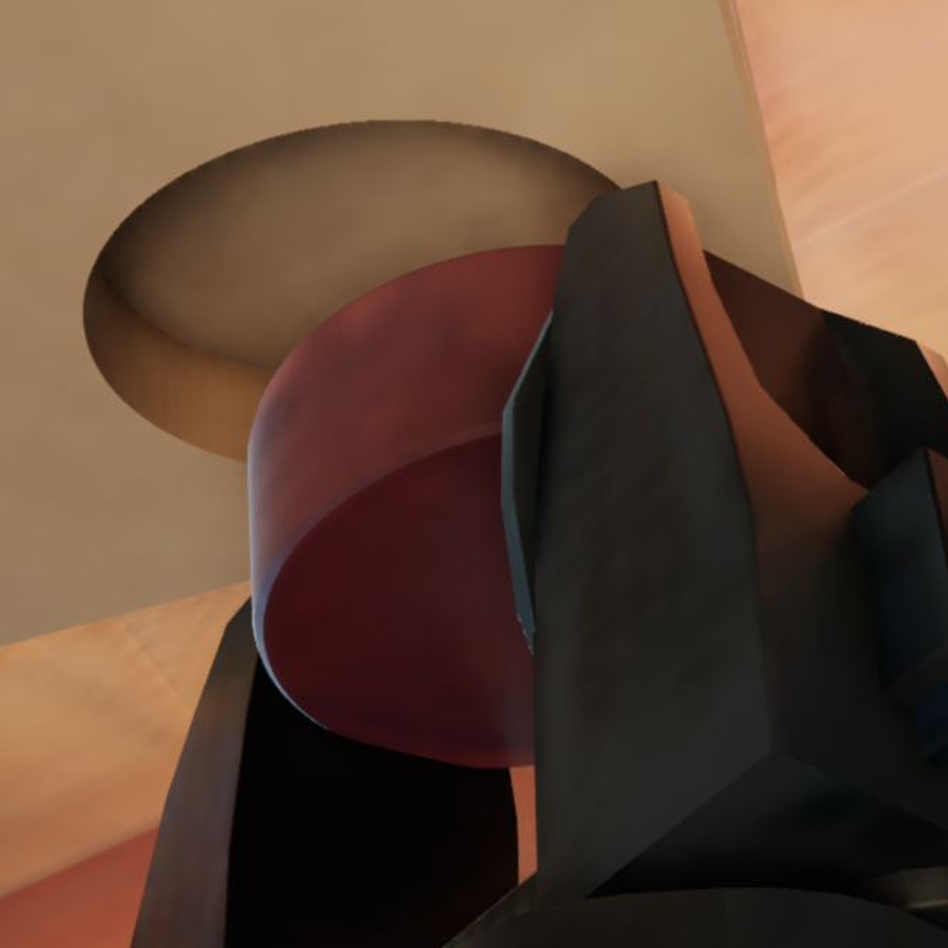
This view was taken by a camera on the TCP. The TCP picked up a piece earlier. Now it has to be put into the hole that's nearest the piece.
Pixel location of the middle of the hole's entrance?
[384, 321]
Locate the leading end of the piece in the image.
[523, 440]
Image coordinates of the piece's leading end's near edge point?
[504, 238]
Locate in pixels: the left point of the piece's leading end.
[251, 478]
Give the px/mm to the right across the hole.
13.5
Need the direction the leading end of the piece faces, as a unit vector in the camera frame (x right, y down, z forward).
[-0.17, -0.74, 0.66]
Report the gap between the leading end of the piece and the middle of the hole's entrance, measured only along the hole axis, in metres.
0.0078 m
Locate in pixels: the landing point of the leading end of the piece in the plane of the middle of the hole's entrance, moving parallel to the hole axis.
[510, 357]
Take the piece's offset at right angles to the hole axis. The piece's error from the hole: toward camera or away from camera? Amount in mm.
Away from camera, 6.5 mm.
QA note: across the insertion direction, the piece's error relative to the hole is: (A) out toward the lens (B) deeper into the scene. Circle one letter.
B
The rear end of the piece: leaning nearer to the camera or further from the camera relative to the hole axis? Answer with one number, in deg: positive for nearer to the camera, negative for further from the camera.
9
